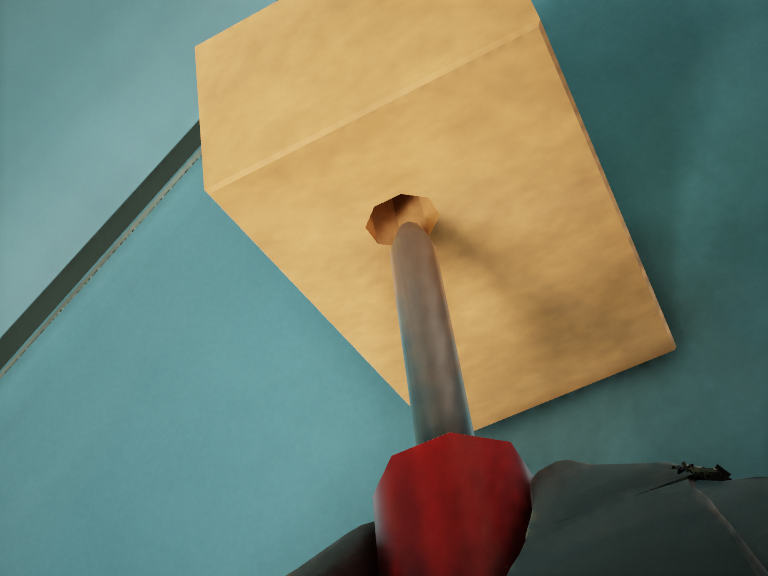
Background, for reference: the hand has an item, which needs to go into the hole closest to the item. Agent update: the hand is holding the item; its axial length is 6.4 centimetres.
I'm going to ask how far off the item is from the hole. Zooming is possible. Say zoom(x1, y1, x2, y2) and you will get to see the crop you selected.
zoom(230, 160, 570, 500)
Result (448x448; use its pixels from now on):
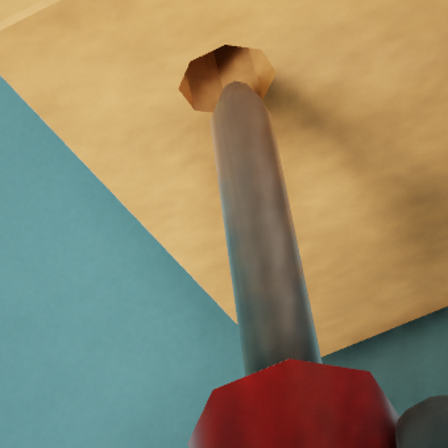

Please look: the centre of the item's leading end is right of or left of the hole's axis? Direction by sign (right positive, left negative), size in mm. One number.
0

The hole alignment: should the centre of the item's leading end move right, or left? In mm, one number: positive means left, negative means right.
0

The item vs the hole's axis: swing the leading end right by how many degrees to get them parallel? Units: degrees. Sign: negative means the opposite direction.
-3.1

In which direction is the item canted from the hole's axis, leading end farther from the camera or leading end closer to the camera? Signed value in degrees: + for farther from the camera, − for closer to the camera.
11.0
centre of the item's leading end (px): (235, 91)
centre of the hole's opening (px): (227, 80)
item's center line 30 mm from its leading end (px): (278, 337)
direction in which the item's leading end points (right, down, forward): [-0.08, -0.63, 0.77]
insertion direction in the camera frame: [-0.17, -0.75, 0.64]
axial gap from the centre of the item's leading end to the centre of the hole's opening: 2 mm
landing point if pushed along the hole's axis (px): (232, 79)
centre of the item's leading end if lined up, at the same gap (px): (230, 92)
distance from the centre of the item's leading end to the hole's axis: 0 mm
